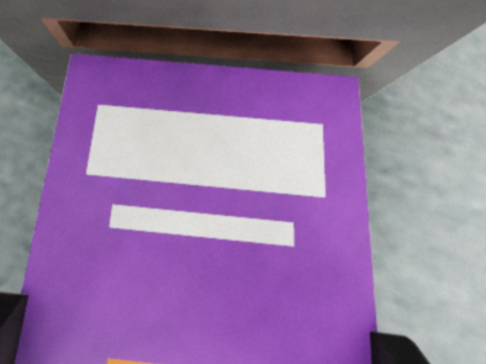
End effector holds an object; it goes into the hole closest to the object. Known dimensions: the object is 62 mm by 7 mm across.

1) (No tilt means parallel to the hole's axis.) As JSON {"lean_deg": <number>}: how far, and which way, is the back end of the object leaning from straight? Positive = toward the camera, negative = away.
{"lean_deg": -2}
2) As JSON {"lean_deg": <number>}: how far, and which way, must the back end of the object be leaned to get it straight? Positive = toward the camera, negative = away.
{"lean_deg": 2}
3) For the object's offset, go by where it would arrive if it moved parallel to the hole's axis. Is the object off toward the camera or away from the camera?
away from the camera
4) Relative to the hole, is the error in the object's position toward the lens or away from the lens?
Away from the lens
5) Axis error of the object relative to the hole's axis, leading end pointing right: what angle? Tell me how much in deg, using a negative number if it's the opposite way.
1
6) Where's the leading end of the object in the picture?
[211, 70]
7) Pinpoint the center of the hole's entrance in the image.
[213, 44]
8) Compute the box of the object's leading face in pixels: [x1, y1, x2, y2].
[70, 52, 359, 86]
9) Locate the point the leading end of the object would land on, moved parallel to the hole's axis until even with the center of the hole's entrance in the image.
[212, 47]
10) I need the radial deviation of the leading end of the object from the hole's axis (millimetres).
1.7 mm
